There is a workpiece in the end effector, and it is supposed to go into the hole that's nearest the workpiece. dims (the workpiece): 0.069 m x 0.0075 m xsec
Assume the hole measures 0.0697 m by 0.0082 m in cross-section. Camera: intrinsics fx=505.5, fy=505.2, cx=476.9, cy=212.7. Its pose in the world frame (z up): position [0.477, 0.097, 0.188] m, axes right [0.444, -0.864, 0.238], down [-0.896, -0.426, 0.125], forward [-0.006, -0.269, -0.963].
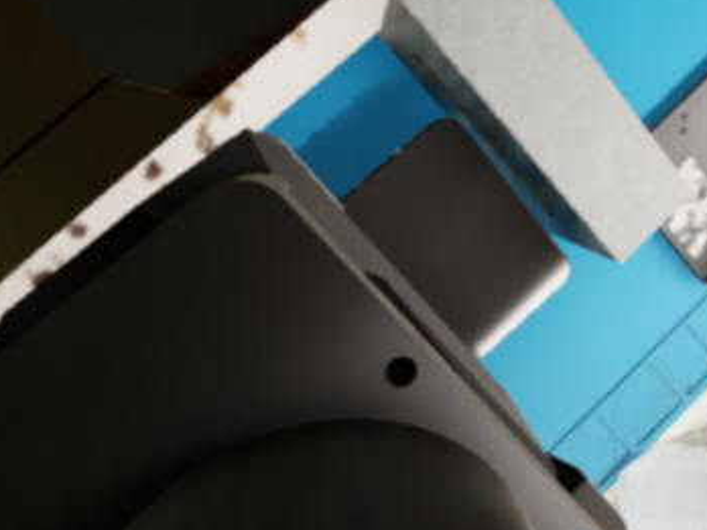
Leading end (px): (514, 193)
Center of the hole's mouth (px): (487, 140)
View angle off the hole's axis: 78°
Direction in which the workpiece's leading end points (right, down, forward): [0.75, -0.65, 0.09]
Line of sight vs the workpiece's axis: 80°

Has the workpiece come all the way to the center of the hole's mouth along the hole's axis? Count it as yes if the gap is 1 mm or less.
No
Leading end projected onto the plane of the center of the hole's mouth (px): (525, 182)
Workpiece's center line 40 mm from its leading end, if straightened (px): (424, 278)
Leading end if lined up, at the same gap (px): (476, 150)

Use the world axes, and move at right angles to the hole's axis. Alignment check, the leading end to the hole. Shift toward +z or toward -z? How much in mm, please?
Hard to tell from this view: probably between 9.0 mm -z and 2.0 mm +z. A closer look or another angle would help.

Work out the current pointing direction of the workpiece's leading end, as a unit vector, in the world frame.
[0.92, -0.39, 0.01]

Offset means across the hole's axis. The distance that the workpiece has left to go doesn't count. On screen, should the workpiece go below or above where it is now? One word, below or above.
above

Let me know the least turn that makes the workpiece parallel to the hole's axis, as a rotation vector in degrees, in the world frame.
[0, 0, 2]

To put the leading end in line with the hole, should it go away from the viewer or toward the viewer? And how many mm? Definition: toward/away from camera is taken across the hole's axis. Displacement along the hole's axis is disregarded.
Hard to tell from this view: probably between 4.0 mm toward and 9.0 mm away. I'd look again from closer, or from another side.

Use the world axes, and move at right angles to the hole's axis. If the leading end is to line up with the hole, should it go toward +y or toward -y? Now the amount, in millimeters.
+y, 17.2 mm

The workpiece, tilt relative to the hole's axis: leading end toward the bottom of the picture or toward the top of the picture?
Down

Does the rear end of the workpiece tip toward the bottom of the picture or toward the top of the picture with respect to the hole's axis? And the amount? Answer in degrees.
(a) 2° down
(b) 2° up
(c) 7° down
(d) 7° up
b

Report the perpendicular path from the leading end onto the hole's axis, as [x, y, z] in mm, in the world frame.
[6.6, 17.2, -2.3]
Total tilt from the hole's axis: 2°
